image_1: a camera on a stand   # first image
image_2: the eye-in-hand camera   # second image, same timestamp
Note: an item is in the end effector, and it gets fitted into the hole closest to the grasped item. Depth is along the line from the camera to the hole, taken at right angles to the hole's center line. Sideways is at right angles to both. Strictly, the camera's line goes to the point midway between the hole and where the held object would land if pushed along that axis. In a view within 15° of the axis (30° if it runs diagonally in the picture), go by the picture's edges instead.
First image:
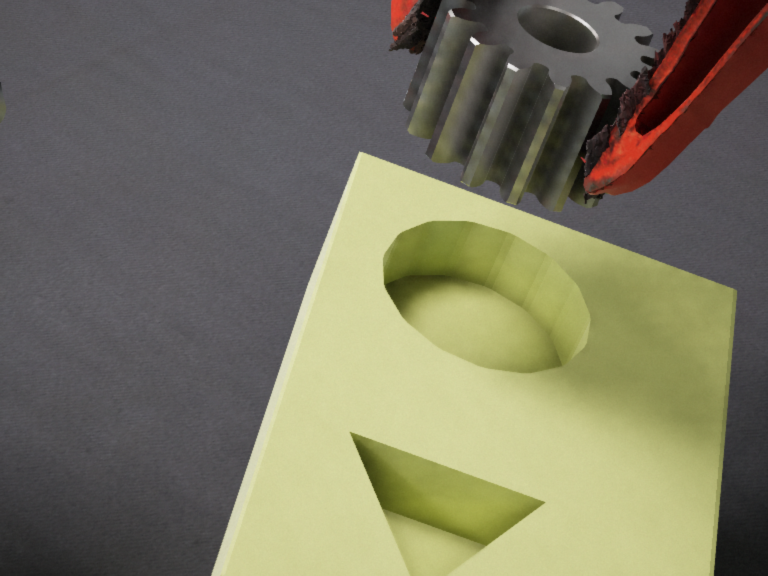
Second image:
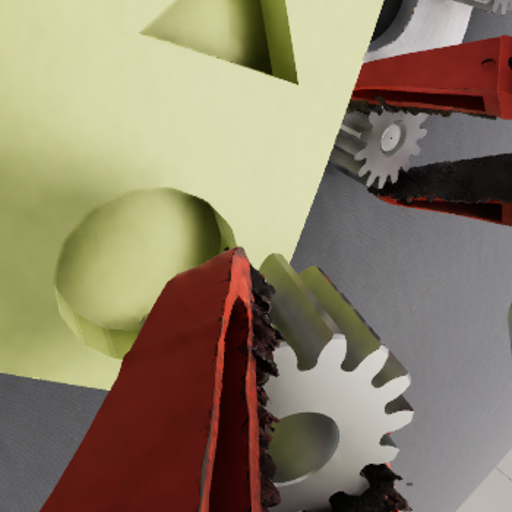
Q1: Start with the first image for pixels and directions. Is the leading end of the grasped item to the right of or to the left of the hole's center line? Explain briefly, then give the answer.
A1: Leading end at [510, 143], hole at [487, 294]
Gap along the axis ≈ 37.7 mm
Pushed straight in, it lands at [445, 290]
Its miss has a component of 39.0 px to the left
Scale that way ≈ 5.11 px/mm
Offset = 39.0 / 5.11 = 7.6 mm
=> Left
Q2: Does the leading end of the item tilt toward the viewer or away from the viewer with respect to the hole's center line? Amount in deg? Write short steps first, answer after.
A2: Leading end at [510, 143]
20 mm back along its center line: [548, 52]
If it were straight, that would be at [548, 58]
The difference has a component of 5.0 px away from the viewer
At about 2.94 px/mm, that's 5.0 / 2.94 = 1.7 mm
Its tail end leans asin(1.7 / 20) = 5° that way, so its leading end points toward the viewer
=> 5° toward
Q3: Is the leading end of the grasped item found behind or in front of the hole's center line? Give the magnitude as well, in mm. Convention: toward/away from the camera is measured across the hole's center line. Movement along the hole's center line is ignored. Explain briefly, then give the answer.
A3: The first image: leading end at [510, 143], hole at [487, 294]
The second image: leading end at [242, 356], hole at [149, 278]
Let g be the gap along the axis, d the offset away from the first image's camera, and s the offset to the right in the first image
s ≈ -7.6 mm
In the first image it looks 27.1 mm out along the axis: 0.79 g + 0.61 d + 0.01 s = 27.1
In the second image it looks 8.3 mm across the axis (right is positive): -0.75 d - 0.67 s = 8.3
Solving: g = 37.7 mm, d = -4.3 mm
=> 4.3 mm in front
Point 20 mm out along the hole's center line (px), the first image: [521, 218]
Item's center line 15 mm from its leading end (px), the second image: [270, 409]
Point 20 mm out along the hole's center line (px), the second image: [171, 320]
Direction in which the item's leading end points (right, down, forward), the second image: [-0.25, -0.40, 0.88]
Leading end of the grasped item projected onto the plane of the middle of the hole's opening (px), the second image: [187, 271]
